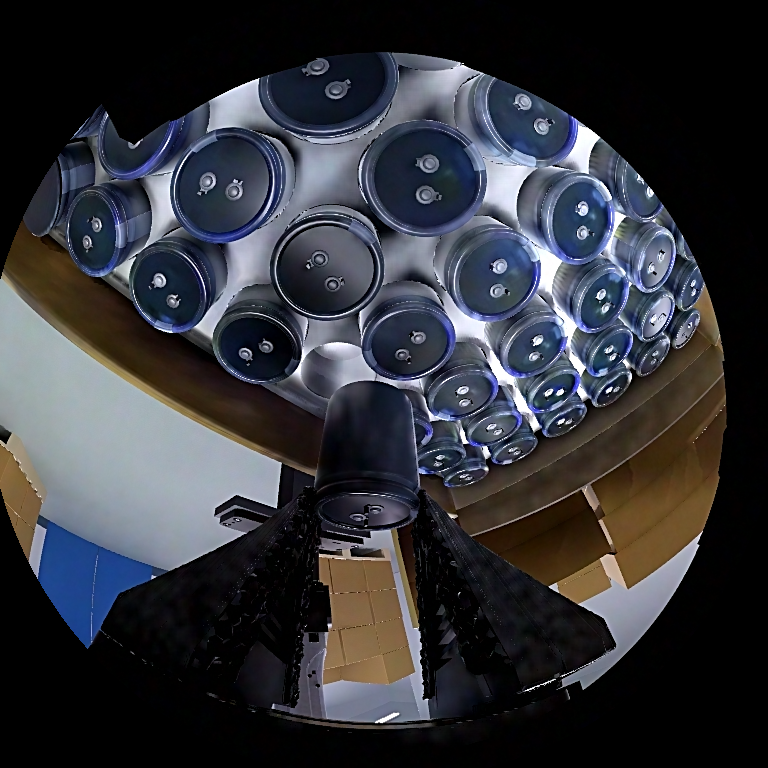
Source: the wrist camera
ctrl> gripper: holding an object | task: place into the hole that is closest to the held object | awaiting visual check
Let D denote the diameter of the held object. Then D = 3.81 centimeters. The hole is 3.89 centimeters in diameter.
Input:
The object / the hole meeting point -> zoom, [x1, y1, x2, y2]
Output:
[240, 280, 530, 570]
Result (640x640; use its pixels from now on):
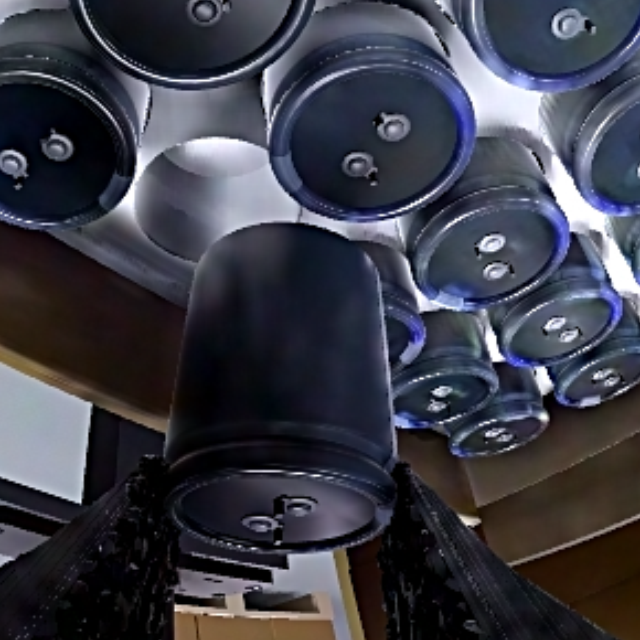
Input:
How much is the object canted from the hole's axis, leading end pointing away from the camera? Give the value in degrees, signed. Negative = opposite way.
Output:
3
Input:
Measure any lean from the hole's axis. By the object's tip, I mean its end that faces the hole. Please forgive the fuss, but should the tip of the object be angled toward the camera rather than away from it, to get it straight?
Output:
Yes
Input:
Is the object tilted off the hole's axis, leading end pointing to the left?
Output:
No
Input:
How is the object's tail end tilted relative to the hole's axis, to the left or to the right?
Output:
Left
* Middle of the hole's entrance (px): (217, 207)
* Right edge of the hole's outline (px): (301, 205)
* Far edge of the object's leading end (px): (284, 344)
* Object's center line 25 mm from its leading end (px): (283, 390)
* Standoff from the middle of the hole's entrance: 24.8 mm
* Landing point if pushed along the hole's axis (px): (280, 205)
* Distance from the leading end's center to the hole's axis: 14.7 mm
